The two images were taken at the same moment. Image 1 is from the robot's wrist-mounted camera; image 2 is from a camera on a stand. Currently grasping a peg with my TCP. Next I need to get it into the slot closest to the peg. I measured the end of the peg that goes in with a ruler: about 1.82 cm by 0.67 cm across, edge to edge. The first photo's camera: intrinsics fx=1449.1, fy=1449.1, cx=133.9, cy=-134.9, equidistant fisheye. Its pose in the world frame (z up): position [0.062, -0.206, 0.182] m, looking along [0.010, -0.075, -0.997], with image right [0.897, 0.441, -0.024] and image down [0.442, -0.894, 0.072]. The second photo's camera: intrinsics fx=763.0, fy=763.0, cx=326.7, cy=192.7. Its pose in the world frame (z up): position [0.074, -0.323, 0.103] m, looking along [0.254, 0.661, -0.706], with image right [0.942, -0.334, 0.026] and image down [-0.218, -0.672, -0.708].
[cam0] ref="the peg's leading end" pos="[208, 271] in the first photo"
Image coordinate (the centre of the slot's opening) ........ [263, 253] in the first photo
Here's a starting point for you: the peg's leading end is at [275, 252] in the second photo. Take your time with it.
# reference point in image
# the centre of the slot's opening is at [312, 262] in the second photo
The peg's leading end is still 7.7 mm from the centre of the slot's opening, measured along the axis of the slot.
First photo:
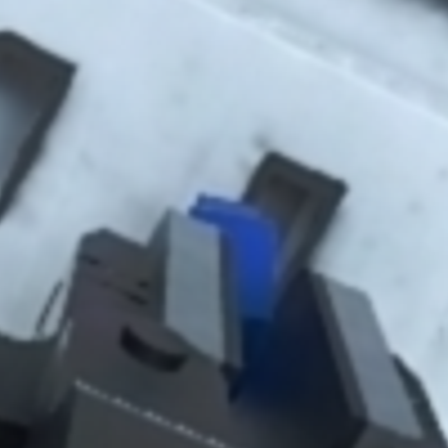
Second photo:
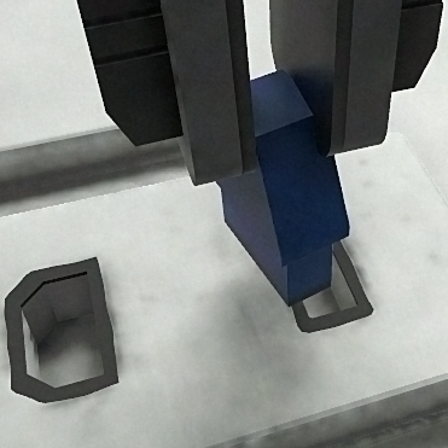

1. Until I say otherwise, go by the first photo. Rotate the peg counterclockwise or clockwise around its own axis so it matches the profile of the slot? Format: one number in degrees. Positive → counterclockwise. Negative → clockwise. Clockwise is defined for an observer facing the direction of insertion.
-13
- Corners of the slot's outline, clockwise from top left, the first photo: [272, 172], [328, 198], [254, 331], [199, 306]
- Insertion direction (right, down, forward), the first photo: [0.02, -0.07, 1.00]

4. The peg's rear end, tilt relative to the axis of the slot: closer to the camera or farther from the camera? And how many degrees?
Closer, 1 degree

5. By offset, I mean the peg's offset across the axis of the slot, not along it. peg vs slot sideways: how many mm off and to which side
6.8 mm, left
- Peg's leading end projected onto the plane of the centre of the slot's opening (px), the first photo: [206, 250]
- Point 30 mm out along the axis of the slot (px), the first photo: [281, 349]
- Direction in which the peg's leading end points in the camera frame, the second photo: [-0.02, 0.72, 0.69]
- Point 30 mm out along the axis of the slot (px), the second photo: [315, 104]
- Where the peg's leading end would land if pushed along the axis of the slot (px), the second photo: [277, 286]
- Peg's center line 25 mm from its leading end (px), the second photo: [269, 108]
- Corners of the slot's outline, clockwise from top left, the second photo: [270, 223], [315, 212], [359, 305], [309, 319]

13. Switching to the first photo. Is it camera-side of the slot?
Yes.

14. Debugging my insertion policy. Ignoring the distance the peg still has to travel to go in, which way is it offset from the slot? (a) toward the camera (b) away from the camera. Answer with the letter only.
a

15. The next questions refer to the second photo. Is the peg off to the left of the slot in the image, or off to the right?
It's off to the left.

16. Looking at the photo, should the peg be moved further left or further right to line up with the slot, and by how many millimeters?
Further right, 5.3 mm
